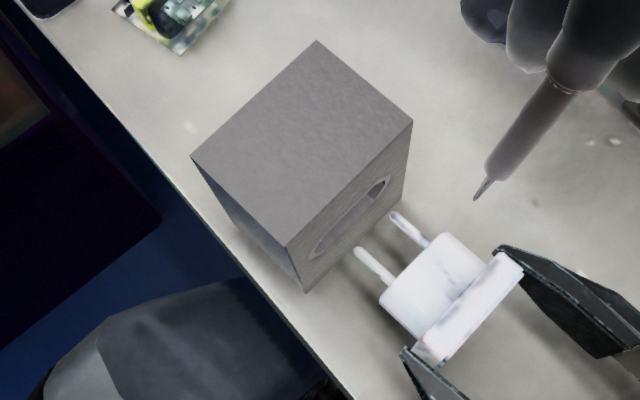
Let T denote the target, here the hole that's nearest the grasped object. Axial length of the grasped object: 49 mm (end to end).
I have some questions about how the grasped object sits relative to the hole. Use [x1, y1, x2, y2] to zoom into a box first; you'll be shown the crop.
[270, 110, 520, 360]
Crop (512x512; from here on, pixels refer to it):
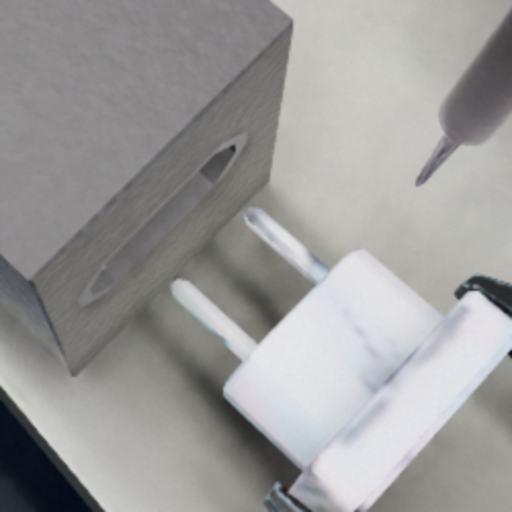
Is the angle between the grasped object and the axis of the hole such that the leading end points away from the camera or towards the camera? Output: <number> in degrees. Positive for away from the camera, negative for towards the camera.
0
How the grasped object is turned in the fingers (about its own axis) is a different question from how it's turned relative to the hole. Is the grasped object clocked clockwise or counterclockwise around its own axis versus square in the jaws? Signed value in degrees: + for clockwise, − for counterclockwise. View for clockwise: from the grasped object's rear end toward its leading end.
4
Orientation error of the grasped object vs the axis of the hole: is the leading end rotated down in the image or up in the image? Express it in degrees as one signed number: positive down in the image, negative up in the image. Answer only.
0
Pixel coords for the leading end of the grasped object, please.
(211, 246)
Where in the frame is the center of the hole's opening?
(164, 219)
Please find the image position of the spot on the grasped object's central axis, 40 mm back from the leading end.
(386, 404)
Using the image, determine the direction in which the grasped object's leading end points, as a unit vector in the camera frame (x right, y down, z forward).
[-0.71, -0.65, 0.27]
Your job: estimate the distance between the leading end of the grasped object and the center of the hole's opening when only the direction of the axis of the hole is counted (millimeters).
9 mm
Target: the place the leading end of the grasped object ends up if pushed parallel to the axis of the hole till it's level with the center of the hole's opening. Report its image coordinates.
(172, 211)
